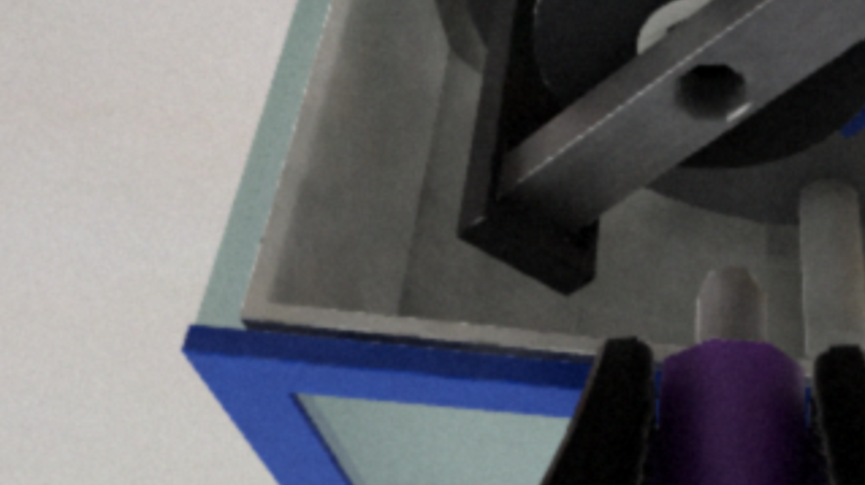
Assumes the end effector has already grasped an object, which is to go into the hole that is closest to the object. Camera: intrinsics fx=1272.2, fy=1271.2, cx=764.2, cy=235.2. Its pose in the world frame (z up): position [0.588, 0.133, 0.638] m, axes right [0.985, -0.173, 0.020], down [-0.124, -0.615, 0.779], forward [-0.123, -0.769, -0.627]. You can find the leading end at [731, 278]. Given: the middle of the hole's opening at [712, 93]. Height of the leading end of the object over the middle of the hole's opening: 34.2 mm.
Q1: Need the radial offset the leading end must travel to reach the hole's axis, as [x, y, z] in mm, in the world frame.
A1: [-3.0, -1.8, 0.0]

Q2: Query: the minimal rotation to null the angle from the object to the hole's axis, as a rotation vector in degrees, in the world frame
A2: [-1, 1, 0]

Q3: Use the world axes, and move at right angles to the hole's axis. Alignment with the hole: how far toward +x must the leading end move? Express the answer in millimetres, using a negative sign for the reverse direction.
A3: -3.0

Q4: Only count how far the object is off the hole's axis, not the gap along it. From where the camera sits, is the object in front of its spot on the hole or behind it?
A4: in front

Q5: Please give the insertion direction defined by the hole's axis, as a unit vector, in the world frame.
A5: [0.00, 0.00, -1.00]

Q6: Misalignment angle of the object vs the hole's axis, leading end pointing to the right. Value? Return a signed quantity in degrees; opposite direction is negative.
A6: 0

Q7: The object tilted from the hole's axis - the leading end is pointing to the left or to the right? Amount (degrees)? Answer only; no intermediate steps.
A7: 0°

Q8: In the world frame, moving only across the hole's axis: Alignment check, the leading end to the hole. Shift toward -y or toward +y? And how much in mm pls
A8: -y, 1.8 mm

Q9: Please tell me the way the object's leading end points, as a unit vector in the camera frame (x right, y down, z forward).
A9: [-0.01, -0.79, 0.61]

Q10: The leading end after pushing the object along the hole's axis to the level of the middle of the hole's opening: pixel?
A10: [730, 81]

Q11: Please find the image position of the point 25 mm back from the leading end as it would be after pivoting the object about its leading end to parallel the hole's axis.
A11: [732, 459]
